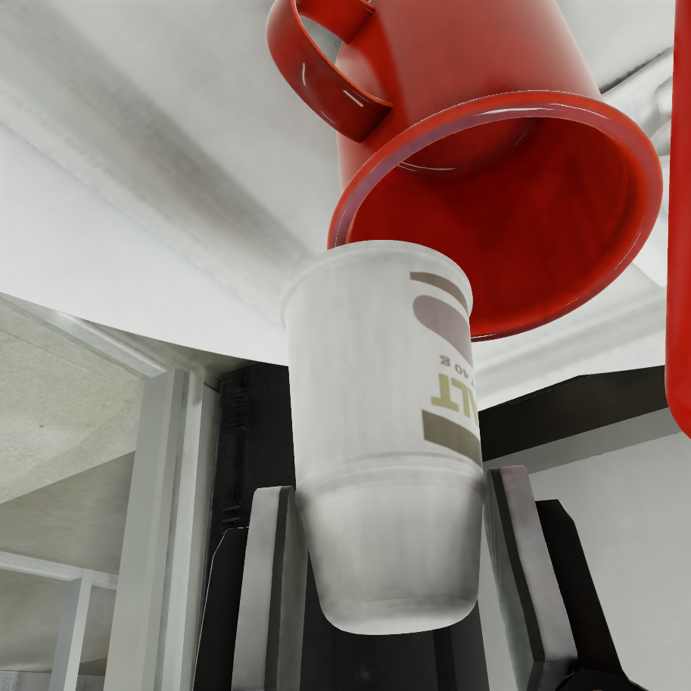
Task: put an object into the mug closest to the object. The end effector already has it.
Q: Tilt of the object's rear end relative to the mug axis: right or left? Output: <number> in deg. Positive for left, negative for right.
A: 1
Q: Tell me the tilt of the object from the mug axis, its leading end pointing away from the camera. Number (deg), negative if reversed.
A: -1
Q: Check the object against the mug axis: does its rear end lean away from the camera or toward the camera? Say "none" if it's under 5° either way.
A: none
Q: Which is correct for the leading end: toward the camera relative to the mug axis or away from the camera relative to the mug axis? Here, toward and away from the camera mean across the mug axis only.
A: toward
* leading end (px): (376, 305)
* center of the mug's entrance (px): (494, 249)
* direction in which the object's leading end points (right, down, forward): [-0.07, -0.87, 0.49]
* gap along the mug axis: 25.9 mm
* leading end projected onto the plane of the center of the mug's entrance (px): (367, 228)
